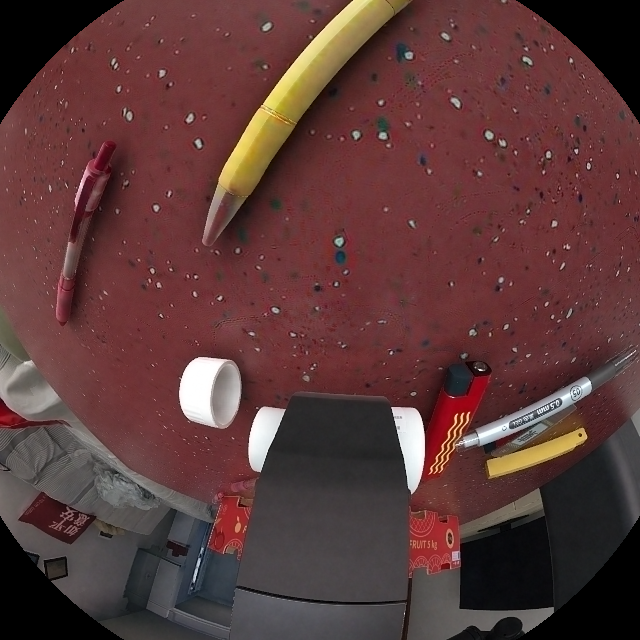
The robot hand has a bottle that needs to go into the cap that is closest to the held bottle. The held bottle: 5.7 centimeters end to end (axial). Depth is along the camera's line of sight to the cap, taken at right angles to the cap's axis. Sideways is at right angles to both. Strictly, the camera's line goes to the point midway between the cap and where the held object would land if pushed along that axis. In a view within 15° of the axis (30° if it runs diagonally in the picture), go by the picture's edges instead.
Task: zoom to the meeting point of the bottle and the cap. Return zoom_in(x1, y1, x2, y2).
zoom_in(200, 250, 570, 620)
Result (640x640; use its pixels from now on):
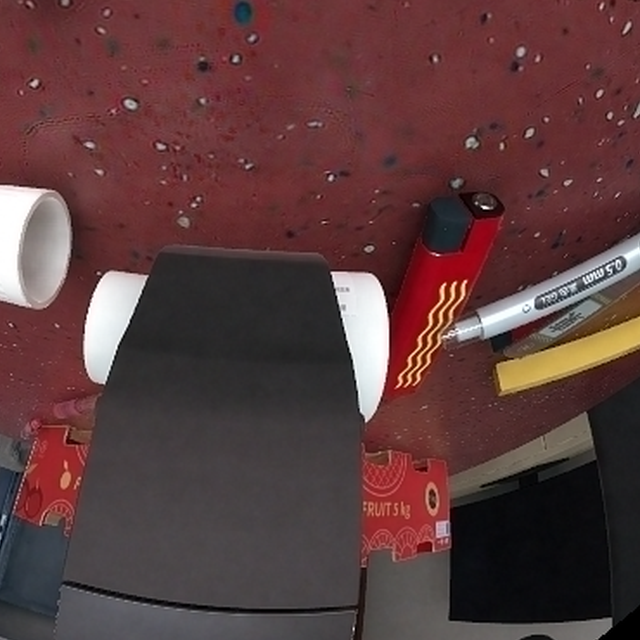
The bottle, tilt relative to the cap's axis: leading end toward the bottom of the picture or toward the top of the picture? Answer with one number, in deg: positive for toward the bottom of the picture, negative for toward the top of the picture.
-0.2
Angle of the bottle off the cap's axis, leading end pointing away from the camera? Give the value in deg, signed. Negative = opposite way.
0.9
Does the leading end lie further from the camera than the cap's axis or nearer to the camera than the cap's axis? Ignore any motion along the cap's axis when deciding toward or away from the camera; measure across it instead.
nearer
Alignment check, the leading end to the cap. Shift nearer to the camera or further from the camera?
further
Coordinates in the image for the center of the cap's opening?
x=47, y=250
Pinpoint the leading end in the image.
x=106, y=327
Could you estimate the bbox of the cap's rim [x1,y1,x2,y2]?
[21, 197, 69, 302]
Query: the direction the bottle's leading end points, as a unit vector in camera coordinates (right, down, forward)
[-0.99, -0.05, 0.14]
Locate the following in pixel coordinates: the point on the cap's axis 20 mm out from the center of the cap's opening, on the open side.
x=123, y=261
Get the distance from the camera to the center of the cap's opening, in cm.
11.4 cm
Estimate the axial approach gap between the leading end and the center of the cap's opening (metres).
0.0191
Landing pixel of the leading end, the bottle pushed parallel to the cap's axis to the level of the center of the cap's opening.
x=30, y=312
